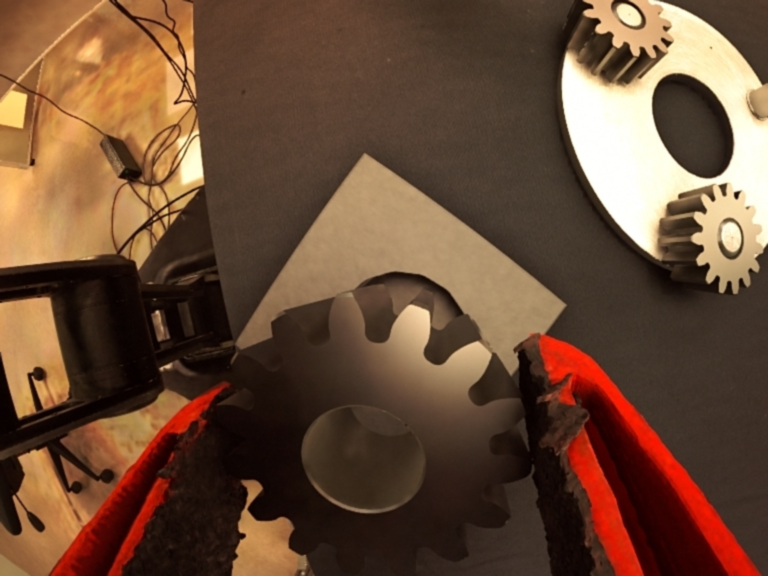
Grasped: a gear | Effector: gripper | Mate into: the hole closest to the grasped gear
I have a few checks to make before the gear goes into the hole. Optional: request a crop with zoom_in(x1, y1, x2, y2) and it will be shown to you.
zoom_in(240, 140, 650, 550)
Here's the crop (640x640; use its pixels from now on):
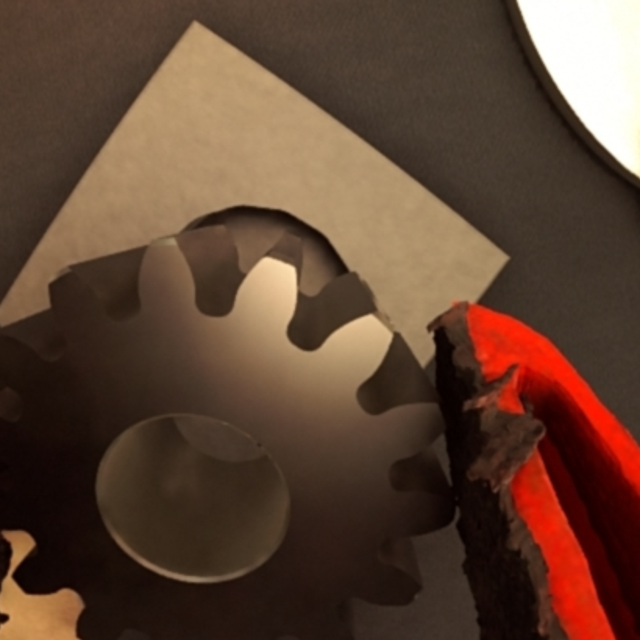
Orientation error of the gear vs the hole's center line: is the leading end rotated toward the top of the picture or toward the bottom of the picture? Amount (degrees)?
1.1° down
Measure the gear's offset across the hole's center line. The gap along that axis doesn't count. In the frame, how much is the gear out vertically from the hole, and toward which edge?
1.6 mm, toward the top edge
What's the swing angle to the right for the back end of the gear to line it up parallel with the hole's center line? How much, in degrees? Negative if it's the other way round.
-0.1
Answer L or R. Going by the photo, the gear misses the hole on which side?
R
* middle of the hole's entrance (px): (248, 314)
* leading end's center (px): (233, 403)
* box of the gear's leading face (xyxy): [69, 225, 412, 549]
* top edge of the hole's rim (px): (249, 204)
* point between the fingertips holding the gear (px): (212, 407)
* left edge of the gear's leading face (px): (67, 390)
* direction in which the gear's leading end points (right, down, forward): [0.15, -0.05, 0.99]
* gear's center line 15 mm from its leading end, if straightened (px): (211, 456)
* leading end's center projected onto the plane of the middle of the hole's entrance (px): (270, 307)
